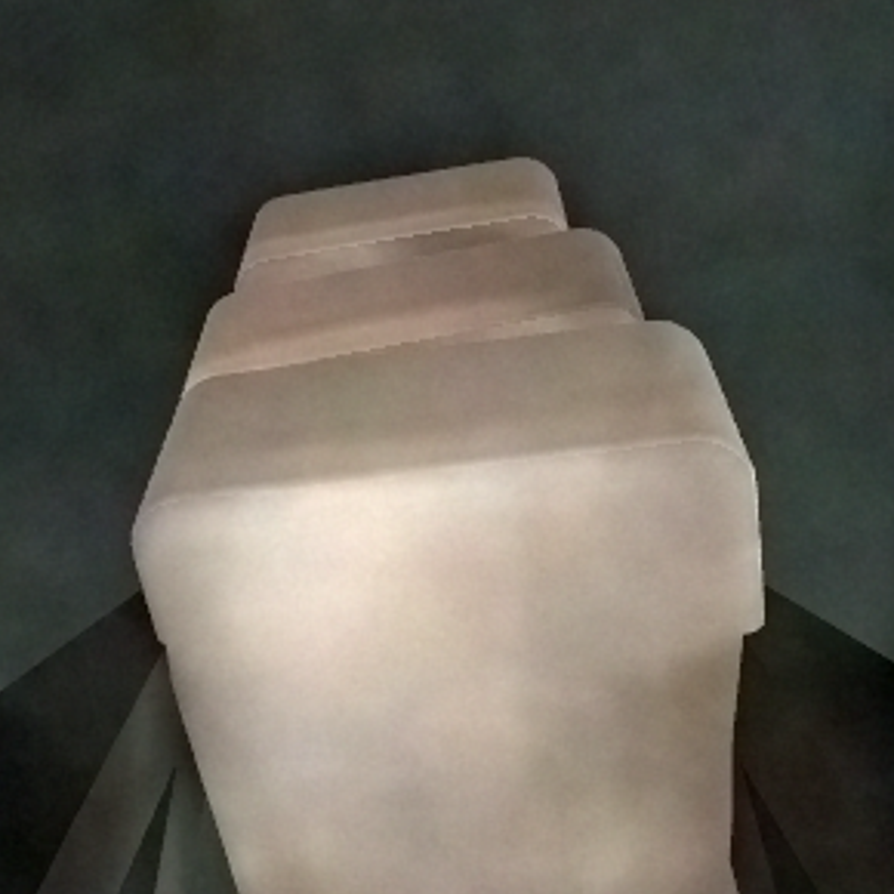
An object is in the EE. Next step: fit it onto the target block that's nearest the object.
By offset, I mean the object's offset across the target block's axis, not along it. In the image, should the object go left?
Yes

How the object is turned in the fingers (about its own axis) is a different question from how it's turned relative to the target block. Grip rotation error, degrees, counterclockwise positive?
+7°

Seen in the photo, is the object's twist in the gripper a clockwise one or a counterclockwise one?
It's a counterclockwise twist.

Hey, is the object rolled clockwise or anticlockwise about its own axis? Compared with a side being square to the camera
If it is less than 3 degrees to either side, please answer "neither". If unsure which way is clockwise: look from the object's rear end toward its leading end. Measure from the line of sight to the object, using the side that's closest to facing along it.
Anticlockwise

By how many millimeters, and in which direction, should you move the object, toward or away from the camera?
5.4 mm away from the camera

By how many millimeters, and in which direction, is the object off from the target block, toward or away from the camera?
5.4 mm toward the camera

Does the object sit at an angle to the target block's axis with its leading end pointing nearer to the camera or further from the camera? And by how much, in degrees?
2 degrees further

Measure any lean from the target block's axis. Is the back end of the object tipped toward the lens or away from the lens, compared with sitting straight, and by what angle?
Toward the lens, 2°

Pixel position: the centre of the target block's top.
(434, 542)

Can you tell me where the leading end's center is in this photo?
(470, 579)

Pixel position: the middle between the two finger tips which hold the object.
(465, 584)

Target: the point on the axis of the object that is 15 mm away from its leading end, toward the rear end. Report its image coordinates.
(475, 685)

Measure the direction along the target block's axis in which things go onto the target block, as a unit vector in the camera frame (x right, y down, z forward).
[-0.03, -0.42, 0.91]

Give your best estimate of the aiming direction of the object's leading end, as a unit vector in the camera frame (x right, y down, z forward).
[-0.01, -0.39, 0.92]

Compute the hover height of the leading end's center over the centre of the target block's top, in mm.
15.2

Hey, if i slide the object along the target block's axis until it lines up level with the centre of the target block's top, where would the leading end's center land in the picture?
(465, 488)

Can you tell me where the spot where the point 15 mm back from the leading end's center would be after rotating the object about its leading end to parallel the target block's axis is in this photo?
(477, 690)

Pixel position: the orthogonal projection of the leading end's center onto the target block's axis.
(436, 637)
